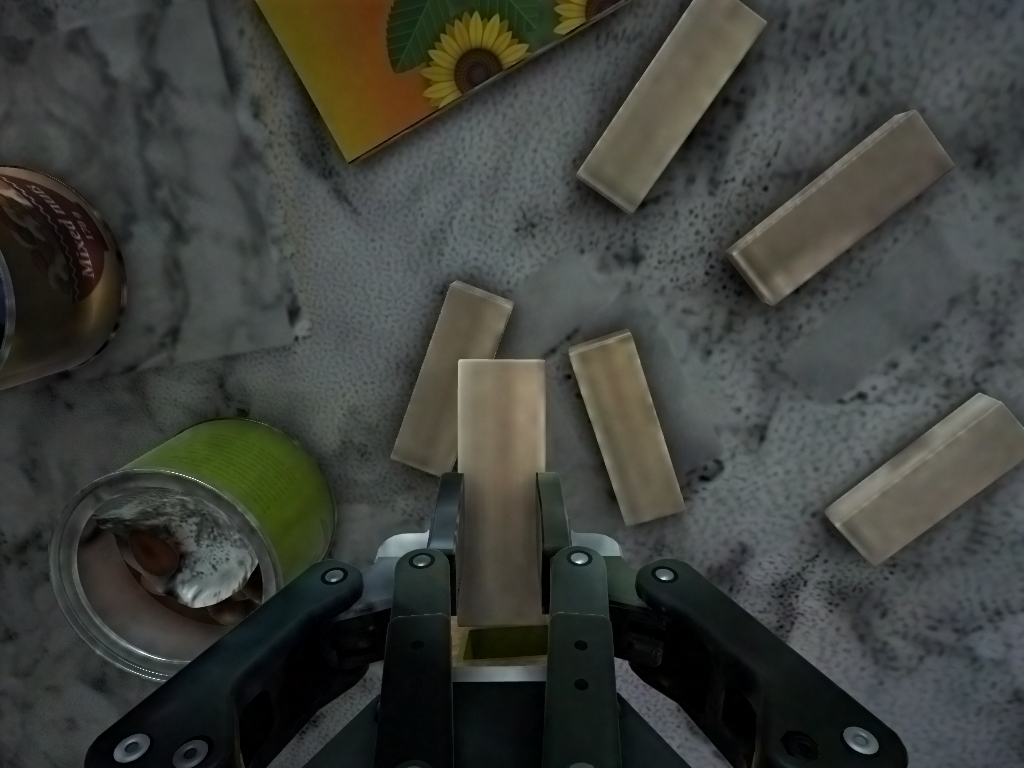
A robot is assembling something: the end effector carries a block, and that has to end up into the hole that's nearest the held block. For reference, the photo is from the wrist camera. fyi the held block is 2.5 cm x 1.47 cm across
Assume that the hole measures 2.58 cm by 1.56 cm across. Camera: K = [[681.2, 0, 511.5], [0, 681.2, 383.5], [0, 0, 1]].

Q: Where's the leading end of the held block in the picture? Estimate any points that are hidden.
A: (500, 618)

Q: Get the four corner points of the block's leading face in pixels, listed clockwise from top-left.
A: (458, 611), (540, 609), (545, 626), (457, 628)

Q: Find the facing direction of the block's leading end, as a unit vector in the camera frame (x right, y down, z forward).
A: [0.00, 1.00, -0.01]

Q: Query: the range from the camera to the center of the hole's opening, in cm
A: 22.7 cm

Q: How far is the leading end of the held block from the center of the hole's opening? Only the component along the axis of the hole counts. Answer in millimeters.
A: 15 mm

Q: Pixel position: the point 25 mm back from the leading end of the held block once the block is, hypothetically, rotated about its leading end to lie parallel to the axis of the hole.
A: (489, 540)

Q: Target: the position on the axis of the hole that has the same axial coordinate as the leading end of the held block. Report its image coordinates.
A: (500, 599)

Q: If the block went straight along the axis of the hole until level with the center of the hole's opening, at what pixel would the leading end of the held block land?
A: (506, 662)

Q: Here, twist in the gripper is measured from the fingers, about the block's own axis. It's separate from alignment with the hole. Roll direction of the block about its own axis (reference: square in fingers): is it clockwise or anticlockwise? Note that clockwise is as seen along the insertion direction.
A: Anticlockwise

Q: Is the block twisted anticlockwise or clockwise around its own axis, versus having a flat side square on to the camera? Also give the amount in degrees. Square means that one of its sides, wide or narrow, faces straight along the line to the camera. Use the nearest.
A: 2 degrees anticlockwise

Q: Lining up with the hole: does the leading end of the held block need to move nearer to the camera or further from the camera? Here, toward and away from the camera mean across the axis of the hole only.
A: Further

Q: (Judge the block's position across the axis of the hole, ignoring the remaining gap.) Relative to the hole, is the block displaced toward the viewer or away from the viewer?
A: Toward the viewer

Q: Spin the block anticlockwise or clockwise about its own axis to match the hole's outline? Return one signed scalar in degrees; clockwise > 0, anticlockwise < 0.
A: 8

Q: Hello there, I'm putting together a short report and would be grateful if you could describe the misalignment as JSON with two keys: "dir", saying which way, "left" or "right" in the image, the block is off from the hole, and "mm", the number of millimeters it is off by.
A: {"dir": "left", "mm": 1}

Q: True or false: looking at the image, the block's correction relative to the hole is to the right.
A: True

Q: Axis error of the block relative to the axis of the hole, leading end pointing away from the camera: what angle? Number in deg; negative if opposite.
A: -14

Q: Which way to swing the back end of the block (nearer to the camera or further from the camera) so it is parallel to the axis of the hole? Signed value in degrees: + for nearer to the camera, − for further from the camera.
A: 14

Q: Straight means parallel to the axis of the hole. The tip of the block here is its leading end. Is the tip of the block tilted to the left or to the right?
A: The tip is tilted to the left.

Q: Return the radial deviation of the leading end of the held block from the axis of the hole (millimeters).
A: 10
